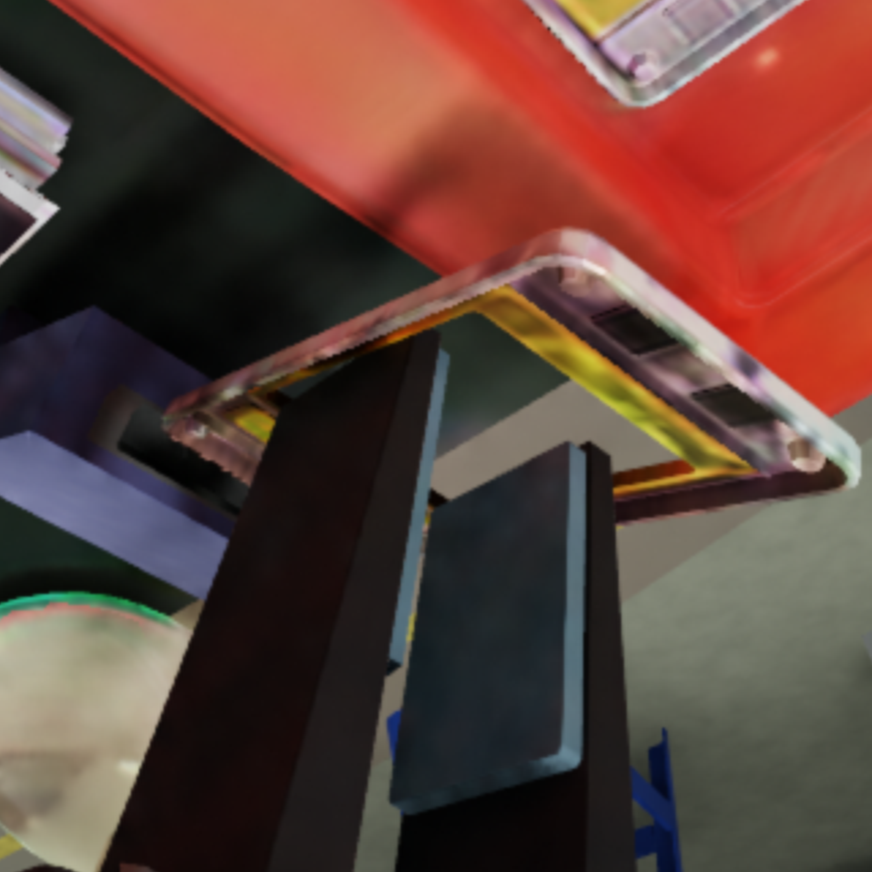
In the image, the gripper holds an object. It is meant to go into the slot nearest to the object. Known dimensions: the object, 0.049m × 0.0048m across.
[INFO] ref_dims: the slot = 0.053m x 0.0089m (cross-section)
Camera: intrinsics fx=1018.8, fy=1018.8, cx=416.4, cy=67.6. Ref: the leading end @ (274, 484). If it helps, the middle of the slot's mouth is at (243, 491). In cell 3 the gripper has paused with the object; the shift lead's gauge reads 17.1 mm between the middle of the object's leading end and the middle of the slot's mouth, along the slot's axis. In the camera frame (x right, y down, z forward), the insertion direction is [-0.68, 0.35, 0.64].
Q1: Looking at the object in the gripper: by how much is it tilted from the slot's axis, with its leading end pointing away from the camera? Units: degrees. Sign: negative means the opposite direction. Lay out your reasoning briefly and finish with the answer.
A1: If it were straight, the object would be seen about 36° from end-on
It's seen about 31° from end-on
Its back end leans 36 - 31 = 5° nearer to the camera, so its leading end points further from the camera
Answer: 5
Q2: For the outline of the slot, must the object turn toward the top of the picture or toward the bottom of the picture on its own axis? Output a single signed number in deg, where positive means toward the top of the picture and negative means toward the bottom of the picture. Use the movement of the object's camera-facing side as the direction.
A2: -3
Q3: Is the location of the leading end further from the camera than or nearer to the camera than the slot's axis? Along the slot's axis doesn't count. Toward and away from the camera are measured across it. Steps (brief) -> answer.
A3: Leading end at (274, 484), slot at (243, 491)
Gap along the axis ≈ 17.1 mm
Pushed straight in, it lands at (218, 492)
Its miss has a component of 25.5 px nearer to the camera
Scale that way ≈ 4.71 px/mm
Offset = 25.5 / 4.71 = 5.4 mm
Answer: nearer
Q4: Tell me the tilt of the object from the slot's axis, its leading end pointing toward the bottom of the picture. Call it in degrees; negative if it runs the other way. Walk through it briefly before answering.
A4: Leading end at (274, 484)
50 mm back along its center line: (462, 432)
If it were straight, that would be at (489, 451)
The difference has a component of 23.0 px toward the top of the picture
At about 7.83 px/mm, that's 23.0 / 7.83 = 2.9 mm
Its back end leans asin(2.9 / 50) = 3° that way, so its leading end points toward the bottom of the picture
Answer: 3
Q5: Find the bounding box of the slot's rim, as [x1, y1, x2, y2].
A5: [115, 399, 354, 575]
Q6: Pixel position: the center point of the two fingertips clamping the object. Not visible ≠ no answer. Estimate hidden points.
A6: (441, 437)
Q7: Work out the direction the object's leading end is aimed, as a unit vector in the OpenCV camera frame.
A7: [-0.60, 0.42, 0.68]
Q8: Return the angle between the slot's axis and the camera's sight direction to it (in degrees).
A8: 34°
